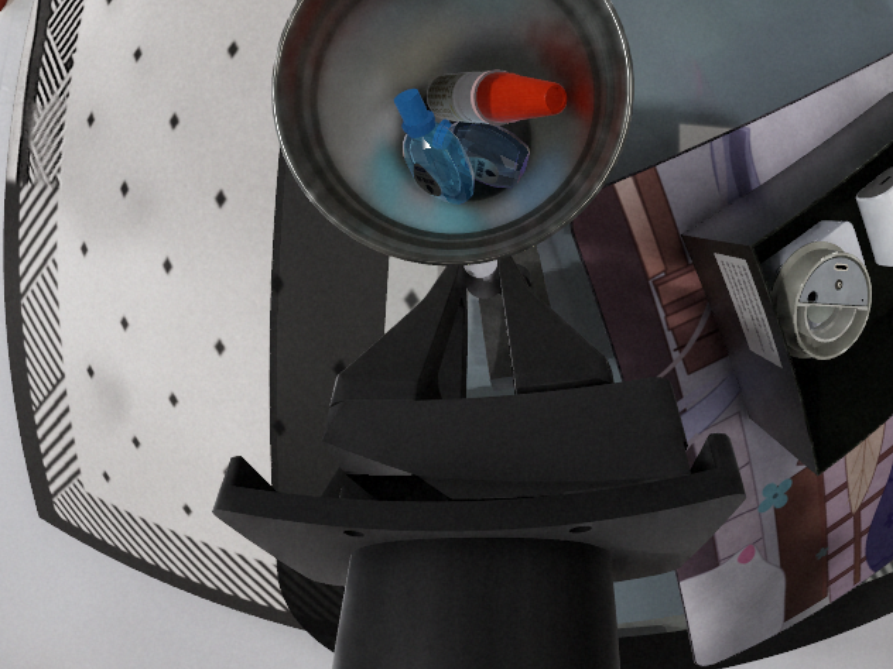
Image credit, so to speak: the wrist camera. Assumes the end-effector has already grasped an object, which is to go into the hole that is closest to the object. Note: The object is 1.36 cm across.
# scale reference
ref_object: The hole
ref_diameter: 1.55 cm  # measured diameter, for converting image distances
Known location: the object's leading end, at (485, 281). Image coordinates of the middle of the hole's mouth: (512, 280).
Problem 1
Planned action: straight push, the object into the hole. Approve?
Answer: No. Shift the object 10.1 mm to the right and 9.8 mm away from the viewer. Then push it straight in.

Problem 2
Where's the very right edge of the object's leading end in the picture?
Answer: (504, 278)

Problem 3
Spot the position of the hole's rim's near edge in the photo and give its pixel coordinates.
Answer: (515, 297)

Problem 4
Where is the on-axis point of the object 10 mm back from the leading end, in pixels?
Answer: (482, 268)

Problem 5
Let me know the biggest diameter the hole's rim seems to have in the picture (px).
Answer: 39 px

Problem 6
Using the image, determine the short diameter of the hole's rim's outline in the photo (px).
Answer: 34 px

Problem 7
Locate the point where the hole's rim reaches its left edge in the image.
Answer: (493, 283)

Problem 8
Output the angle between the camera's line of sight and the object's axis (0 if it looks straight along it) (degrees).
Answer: 25°

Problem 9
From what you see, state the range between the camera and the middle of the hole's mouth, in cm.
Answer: 20.4 cm

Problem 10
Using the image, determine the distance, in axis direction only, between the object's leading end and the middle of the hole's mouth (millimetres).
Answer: 24.2 mm

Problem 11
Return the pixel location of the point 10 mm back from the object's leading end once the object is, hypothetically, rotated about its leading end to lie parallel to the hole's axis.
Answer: (482, 268)
